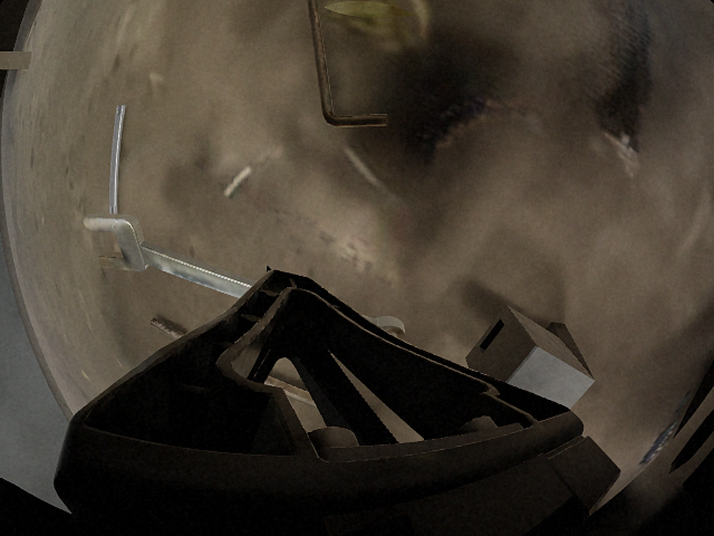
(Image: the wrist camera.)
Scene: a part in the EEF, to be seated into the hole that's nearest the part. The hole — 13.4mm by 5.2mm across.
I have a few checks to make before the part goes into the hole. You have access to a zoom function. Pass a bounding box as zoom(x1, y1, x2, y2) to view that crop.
zoom(370, 260, 560, 450)
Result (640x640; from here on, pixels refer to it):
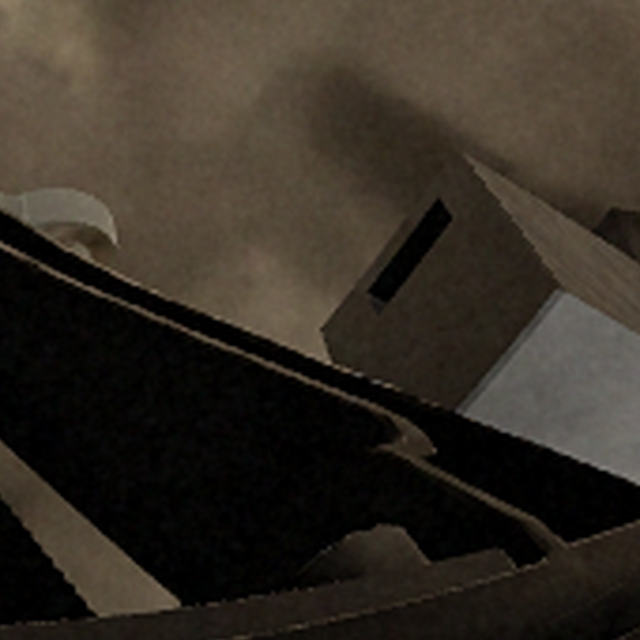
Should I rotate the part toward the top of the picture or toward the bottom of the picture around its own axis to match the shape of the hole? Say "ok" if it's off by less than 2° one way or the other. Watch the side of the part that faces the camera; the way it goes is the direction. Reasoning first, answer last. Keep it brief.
Across its leading end, its midline runs from (104, 245) to (109, 277)
Matched to the hole, that would run from (101, 249) to (112, 273)
So it's rolled about 15° toward the bottom of the picture
Answer: Up
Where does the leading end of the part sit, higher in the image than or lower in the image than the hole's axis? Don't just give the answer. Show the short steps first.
Leading end at (106, 261), hole at (408, 256)
Gap along the axis ≈ 29.8 mm
Pushed straight in, it lands at (342, 379)
Its miss has a component of 139.4 px toward the bottom of the picture
Scale that way ≈ 9.45 px/mm
Offset = 139.4 / 9.45 = 14.8 mm
Answer: Lower
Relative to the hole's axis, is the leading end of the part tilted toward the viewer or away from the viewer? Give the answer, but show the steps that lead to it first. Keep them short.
If it were straight, the part would be seen about 75° from end-on
It's seen about 62° from end-on
Its back end leans 75 - 62 = 13° toward the viewer, so its leading end points away from the viewer
Answer: Away
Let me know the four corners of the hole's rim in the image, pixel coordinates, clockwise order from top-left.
(438, 196), (453, 218), (377, 316), (366, 291)
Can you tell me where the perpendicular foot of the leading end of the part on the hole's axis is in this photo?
(178, 129)
